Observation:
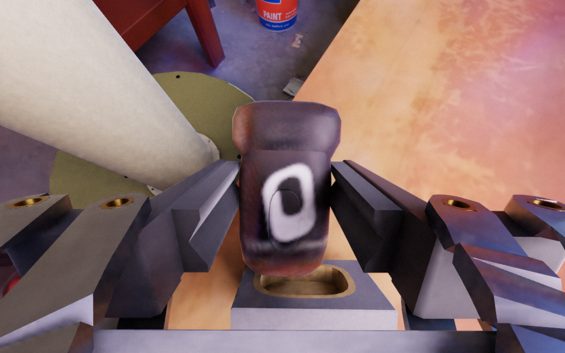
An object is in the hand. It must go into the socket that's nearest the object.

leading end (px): [282, 269]
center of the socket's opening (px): [303, 277]
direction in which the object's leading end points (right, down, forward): [-0.03, 0.99, 0.10]
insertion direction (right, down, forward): [-0.02, 1.00, 0.08]

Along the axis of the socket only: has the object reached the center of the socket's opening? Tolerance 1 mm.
yes
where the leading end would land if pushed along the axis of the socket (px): [282, 270]
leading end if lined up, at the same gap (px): [303, 277]

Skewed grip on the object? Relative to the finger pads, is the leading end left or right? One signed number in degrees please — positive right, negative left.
-1

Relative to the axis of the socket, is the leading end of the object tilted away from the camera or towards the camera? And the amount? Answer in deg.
1° away

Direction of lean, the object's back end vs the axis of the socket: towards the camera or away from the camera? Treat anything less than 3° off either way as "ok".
ok

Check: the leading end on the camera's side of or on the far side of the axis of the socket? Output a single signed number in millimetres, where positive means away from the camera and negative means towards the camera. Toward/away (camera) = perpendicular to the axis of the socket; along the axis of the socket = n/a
6.1

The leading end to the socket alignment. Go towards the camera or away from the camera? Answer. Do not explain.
towards

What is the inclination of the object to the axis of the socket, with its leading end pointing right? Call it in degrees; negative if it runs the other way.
-1
